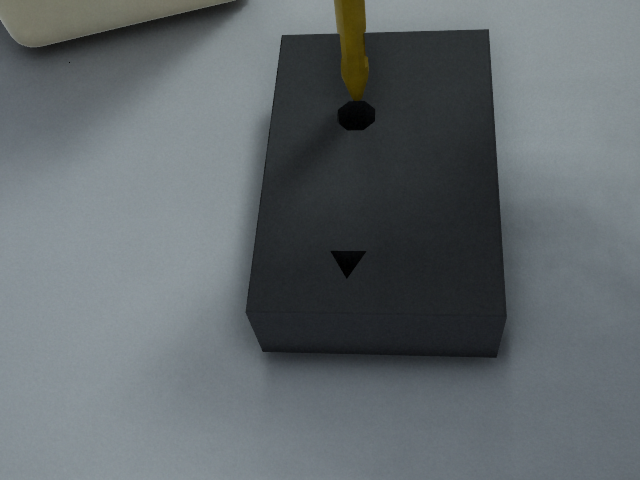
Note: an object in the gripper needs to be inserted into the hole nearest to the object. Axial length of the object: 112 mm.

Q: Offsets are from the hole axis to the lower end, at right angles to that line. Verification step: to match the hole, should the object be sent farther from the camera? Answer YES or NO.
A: NO
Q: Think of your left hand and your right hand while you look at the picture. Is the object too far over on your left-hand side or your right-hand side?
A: It's too far over on the right-hand side.
